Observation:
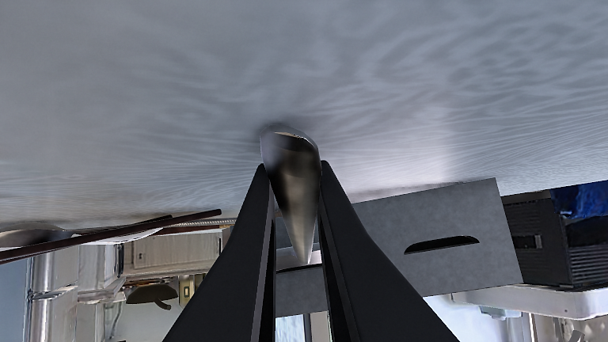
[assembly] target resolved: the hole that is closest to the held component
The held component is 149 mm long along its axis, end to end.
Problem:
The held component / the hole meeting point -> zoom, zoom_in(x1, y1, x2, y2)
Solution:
zoom_in(70, 62, 350, 342)
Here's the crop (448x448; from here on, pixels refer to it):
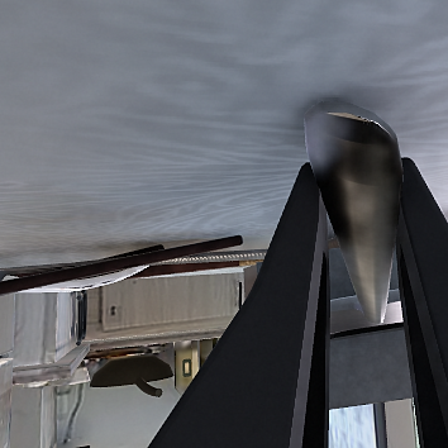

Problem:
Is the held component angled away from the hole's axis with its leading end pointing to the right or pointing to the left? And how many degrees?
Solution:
9.5° left

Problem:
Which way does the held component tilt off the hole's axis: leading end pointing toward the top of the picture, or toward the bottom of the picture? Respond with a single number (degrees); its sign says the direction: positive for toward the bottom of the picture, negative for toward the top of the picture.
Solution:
12.7

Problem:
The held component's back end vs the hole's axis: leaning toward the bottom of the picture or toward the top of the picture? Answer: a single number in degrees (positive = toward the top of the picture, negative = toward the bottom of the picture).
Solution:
12.7
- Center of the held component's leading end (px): (373, 326)
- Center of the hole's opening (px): (374, 326)
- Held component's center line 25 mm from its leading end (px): (371, 314)
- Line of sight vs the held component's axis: 8.2°
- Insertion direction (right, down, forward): [0.18, 0.16, 0.97]
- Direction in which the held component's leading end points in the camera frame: [0.02, 0.38, 0.93]
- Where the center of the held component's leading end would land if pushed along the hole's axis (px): (376, 324)
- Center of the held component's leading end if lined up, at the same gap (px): (371, 327)
